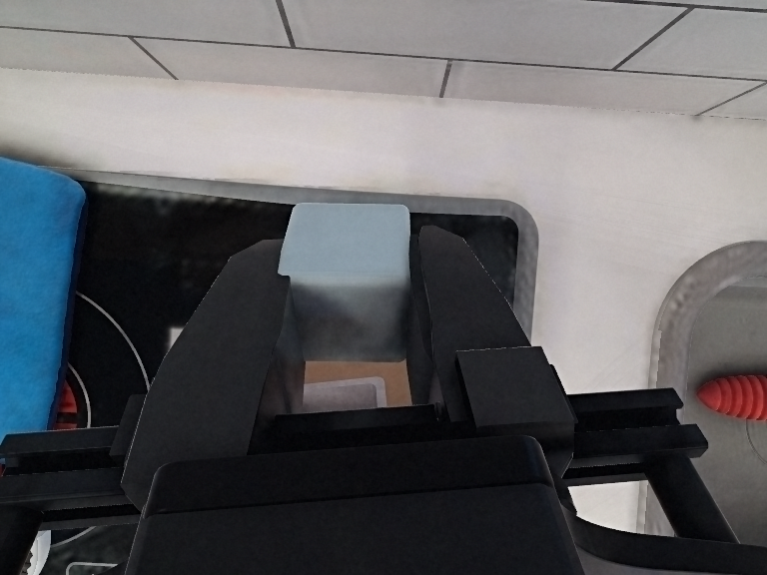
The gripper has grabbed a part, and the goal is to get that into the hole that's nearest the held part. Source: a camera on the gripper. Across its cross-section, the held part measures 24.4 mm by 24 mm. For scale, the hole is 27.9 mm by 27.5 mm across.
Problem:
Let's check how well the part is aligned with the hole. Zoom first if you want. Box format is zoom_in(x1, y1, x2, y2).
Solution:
zoom_in(120, 90, 590, 560)
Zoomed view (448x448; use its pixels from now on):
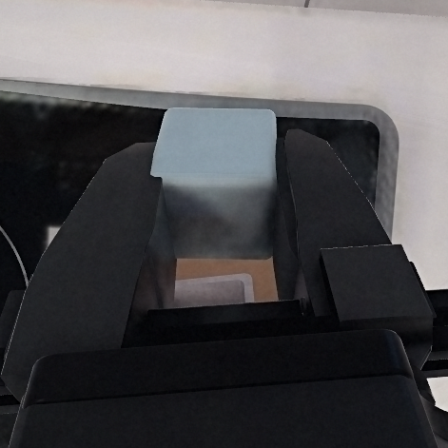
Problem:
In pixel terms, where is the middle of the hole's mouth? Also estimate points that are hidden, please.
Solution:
(194, 319)
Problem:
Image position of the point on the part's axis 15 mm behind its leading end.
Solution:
(218, 174)
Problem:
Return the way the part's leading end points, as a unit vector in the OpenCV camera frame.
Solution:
[0.00, 0.72, 0.69]
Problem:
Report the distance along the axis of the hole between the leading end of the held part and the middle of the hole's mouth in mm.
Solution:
31.4 mm
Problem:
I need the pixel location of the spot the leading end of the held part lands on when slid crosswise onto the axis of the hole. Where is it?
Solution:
(175, 227)
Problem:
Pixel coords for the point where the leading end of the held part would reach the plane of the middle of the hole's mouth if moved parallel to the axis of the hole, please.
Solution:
(234, 314)
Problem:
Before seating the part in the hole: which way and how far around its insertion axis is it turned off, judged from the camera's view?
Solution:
clockwise 5°
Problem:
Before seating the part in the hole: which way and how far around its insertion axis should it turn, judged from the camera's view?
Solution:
counterclockwise 5°
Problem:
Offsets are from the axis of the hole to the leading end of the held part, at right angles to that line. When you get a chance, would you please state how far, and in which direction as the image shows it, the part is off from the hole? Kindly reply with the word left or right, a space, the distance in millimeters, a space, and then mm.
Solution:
right 10.7 mm
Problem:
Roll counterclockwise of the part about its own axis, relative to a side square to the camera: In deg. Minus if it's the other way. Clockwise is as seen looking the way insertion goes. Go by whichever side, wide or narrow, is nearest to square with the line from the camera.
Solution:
-7
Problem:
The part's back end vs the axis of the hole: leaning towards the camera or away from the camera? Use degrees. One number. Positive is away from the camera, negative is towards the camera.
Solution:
-12
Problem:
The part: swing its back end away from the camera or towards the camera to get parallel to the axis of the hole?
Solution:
Away
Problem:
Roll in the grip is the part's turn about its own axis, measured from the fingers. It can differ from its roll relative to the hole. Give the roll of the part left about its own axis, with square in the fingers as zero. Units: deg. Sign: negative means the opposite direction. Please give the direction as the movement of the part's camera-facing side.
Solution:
6
